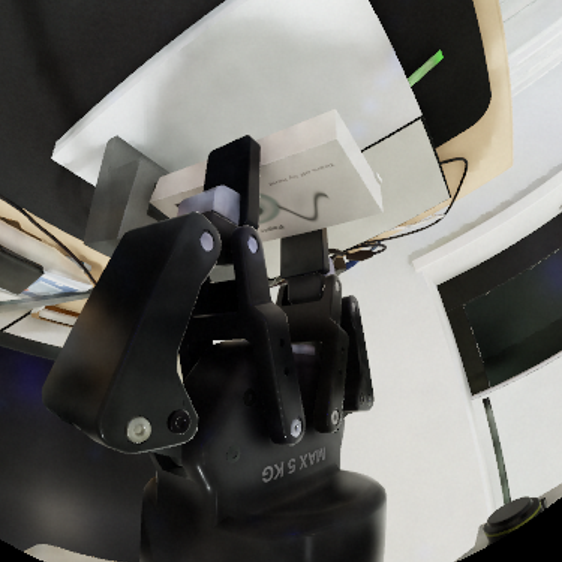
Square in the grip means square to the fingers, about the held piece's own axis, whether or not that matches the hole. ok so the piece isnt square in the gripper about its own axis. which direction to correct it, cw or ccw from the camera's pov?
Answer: ccw
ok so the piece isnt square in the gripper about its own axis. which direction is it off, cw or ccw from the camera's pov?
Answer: cw
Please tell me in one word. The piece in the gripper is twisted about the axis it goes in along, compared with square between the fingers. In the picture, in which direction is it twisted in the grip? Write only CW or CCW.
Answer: CW
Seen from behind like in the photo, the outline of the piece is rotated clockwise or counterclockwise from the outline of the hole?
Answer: clockwise
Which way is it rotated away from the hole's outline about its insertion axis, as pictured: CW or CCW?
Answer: CW
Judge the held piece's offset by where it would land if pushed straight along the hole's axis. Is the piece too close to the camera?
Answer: Yes.
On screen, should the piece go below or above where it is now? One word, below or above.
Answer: below
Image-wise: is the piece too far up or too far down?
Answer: Too far up
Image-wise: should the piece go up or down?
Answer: Down
